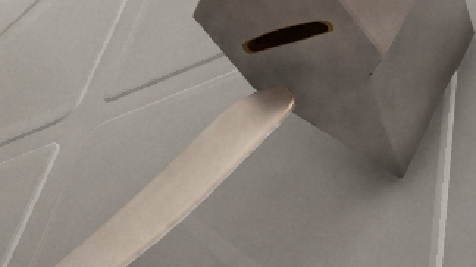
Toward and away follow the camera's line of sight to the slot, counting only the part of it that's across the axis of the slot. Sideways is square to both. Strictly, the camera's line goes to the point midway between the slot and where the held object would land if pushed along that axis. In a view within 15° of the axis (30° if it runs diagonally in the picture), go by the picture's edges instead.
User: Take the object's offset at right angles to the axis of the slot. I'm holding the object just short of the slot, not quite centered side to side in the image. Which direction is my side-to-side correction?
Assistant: Leftward.
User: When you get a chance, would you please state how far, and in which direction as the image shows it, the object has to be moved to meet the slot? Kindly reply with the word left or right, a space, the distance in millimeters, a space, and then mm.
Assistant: left 4 mm
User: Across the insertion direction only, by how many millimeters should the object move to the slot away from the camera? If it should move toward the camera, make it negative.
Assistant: -1 mm
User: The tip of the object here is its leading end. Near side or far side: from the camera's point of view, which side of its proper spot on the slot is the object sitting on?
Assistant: Far side
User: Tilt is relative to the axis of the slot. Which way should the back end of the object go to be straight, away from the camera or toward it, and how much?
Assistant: Toward the camera, 8 degrees.
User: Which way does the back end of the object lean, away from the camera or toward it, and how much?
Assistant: Away from the camera, 8 degrees.
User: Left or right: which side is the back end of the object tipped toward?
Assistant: Left
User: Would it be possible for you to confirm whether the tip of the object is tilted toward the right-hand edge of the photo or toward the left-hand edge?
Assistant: It is tilted toward the right-hand edge.
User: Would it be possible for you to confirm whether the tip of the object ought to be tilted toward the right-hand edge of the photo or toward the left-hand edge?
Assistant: It ought to be tilted toward the left-hand edge.
